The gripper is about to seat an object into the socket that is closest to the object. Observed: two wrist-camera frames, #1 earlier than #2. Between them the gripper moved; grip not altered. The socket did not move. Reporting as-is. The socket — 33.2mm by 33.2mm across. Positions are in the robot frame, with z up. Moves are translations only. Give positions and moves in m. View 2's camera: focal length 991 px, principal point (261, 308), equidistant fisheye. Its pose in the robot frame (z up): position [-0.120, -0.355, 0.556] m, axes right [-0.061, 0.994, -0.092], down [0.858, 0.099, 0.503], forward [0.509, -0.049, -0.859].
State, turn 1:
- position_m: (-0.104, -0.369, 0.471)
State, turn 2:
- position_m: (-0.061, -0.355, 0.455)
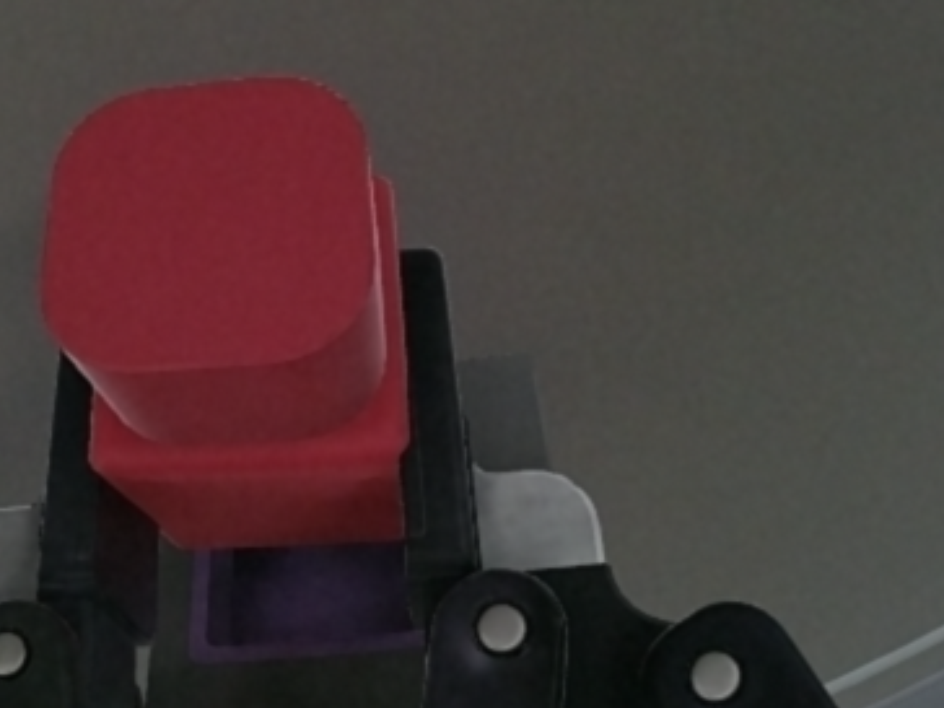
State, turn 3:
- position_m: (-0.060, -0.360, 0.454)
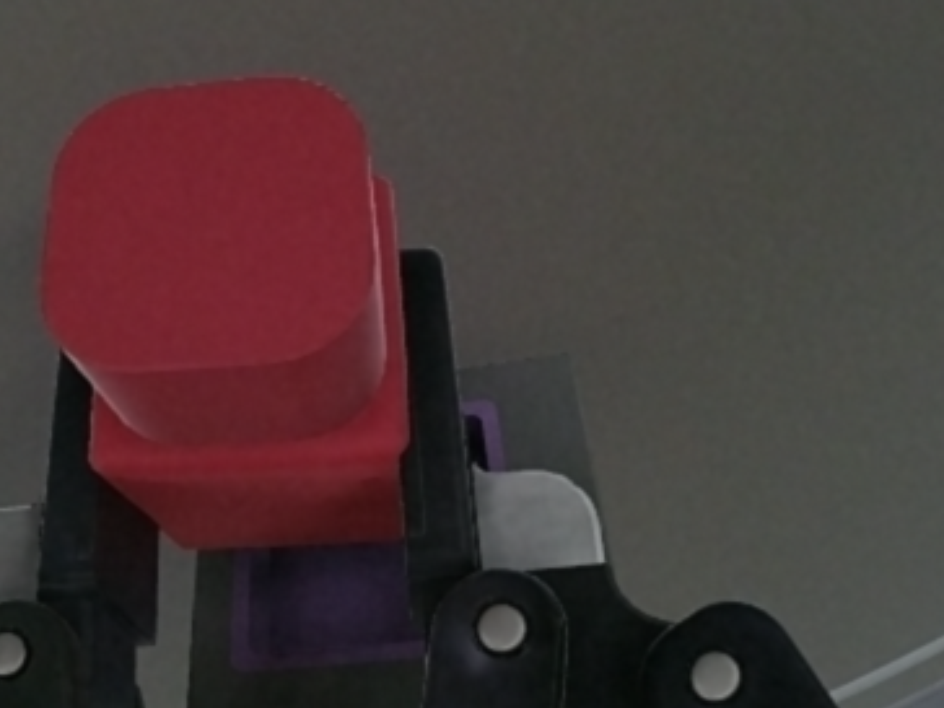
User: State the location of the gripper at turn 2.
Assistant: (-0.061, -0.355, 0.455)
